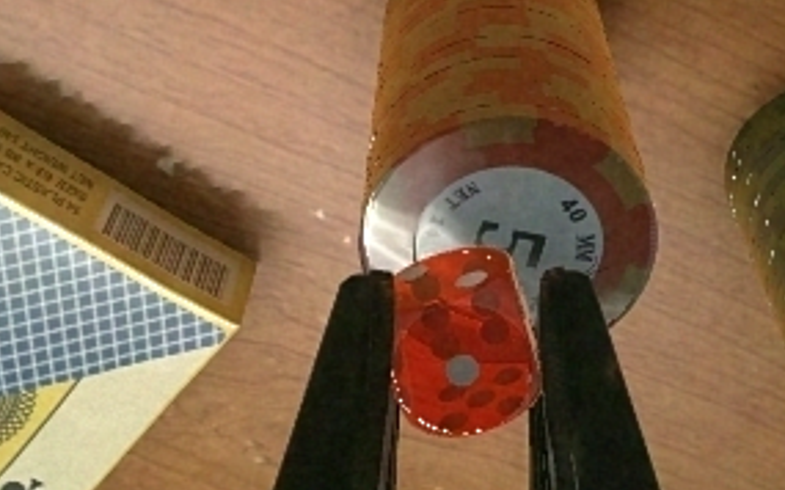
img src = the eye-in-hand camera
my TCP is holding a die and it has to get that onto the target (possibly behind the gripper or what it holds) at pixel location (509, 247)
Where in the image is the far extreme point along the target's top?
(513, 364)
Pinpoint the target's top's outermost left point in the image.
(358, 254)
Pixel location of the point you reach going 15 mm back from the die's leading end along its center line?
(462, 366)
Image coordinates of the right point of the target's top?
(658, 239)
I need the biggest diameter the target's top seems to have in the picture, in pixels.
299 px
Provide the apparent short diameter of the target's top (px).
247 px
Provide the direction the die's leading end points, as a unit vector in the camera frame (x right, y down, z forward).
[-0.05, -0.18, 0.98]
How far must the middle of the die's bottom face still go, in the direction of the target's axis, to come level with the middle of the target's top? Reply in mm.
14 mm
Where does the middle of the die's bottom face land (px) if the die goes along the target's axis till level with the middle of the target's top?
(460, 242)
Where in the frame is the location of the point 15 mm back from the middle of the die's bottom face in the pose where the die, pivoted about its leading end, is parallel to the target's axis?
(461, 397)
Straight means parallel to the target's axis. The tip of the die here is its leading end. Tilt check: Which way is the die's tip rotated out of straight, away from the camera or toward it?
The tip is rotated 15° away from the camera.
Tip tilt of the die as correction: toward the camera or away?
As correction, the tip should be tilted 15° toward the camera.
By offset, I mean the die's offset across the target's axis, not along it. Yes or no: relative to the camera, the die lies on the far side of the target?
No
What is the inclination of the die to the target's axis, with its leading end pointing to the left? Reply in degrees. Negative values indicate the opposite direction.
+1
